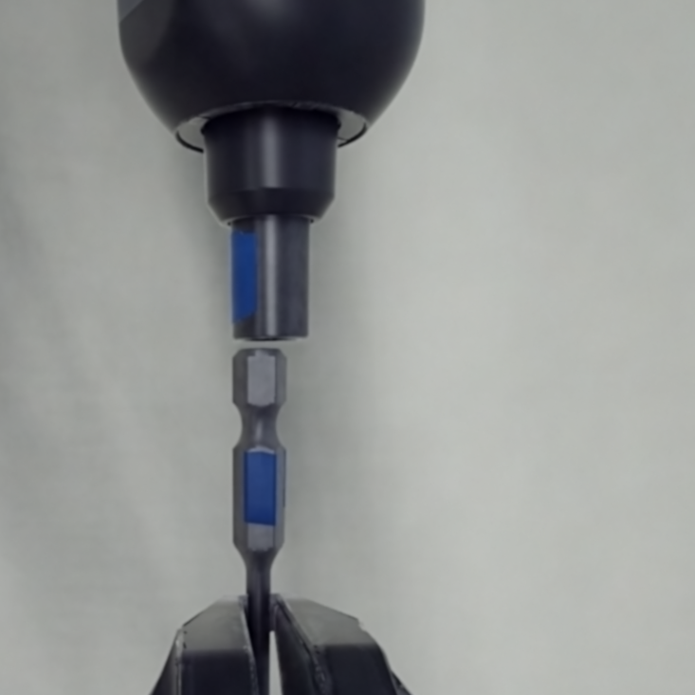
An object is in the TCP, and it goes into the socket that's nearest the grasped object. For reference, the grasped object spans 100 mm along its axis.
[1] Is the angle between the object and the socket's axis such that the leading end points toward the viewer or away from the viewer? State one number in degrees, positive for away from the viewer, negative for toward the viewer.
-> +1.3
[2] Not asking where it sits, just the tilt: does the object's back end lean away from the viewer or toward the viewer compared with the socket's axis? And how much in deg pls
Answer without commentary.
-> toward, 1.3°
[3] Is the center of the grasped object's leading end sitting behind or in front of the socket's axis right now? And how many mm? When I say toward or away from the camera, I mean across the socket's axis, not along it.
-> Unclear from this view: somewhere between 18.0 mm in front and 3.0 mm behind. I'd look again from closer, or from another side.
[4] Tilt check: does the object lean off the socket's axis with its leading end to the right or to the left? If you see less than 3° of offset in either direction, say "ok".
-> ok
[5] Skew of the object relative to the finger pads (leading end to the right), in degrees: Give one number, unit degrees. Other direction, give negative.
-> +1.0
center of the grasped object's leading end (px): (259, 348)
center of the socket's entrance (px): (270, 340)
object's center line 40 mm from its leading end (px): (258, 643)
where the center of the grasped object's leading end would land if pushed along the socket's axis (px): (259, 339)
